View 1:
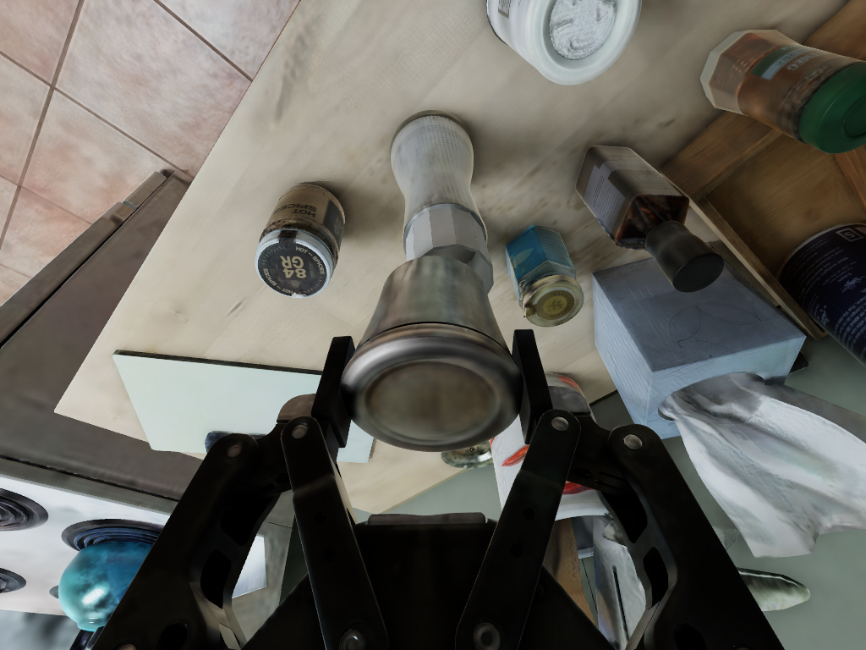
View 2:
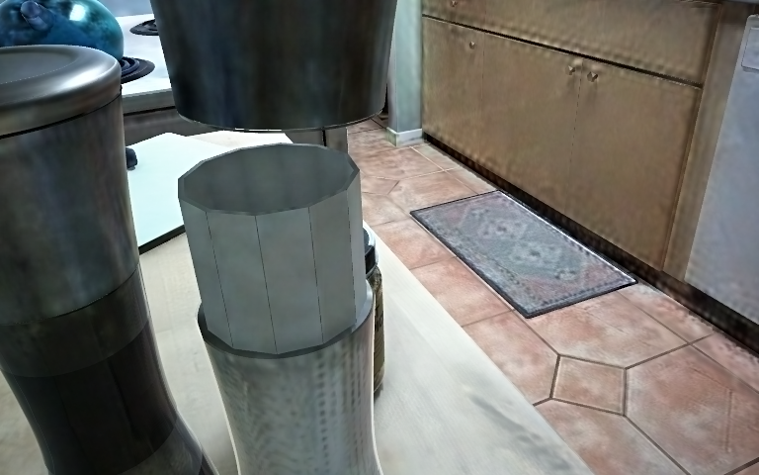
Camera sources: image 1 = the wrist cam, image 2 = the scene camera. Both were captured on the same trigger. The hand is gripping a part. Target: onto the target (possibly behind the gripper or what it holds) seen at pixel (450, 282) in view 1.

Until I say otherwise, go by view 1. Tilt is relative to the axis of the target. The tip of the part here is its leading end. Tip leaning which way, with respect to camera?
Away from the camera.

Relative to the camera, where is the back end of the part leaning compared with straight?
Toward the camera

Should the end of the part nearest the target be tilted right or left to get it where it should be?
left

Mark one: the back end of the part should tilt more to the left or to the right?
right

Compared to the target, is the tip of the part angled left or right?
Right.

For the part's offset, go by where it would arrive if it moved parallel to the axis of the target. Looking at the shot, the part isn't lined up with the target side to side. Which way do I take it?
Right

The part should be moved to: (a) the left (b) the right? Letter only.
b

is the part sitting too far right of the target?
no

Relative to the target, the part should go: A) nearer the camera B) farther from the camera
B

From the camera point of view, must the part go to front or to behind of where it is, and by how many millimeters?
To behind, 1.6 mm
